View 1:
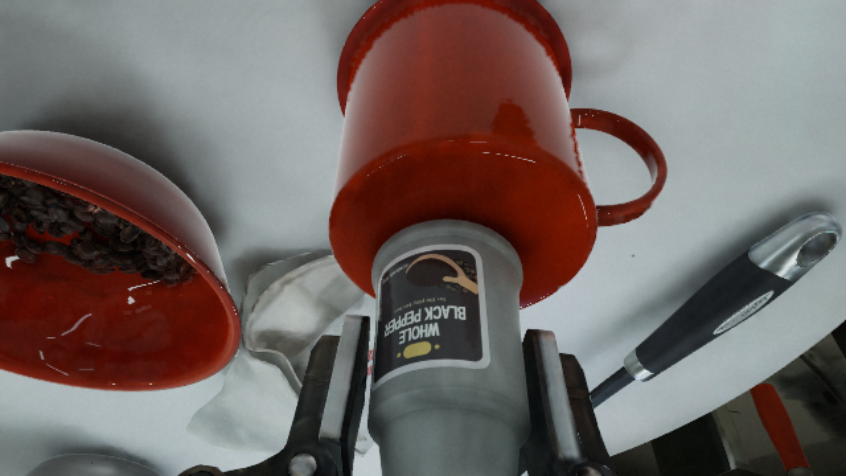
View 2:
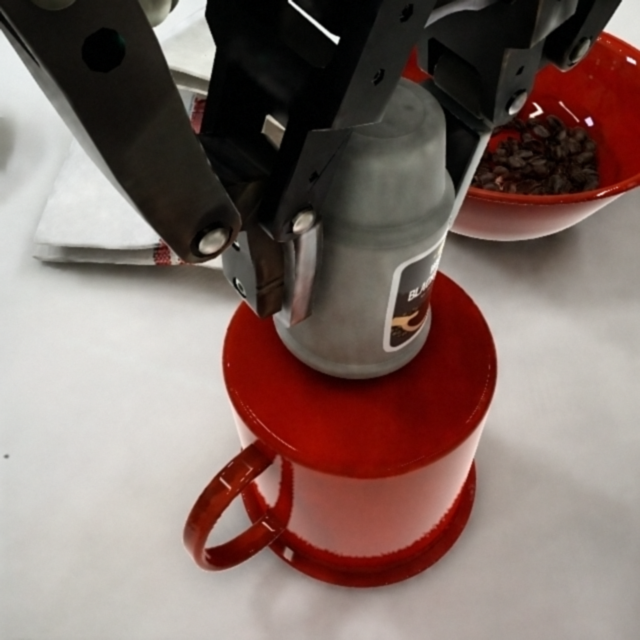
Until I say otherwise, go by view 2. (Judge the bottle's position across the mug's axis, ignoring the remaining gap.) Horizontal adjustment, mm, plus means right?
3 mm
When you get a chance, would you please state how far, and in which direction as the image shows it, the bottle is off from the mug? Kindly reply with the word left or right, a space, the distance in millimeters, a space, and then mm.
left 3 mm
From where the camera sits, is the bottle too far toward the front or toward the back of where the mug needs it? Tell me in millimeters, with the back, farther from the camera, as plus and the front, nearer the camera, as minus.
+8 mm
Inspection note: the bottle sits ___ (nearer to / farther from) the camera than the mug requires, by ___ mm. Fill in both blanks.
Farther from, 8 mm
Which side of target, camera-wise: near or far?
Far.
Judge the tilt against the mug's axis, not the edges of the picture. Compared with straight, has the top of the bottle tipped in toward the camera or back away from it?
It has tipped 3 degrees in toward the camera.
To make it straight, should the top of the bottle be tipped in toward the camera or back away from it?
It should be tipped 3 degrees back away from the camera.
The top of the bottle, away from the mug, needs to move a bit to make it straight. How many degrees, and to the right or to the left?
3° to the left
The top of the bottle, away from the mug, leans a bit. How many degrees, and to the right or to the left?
3° to the right
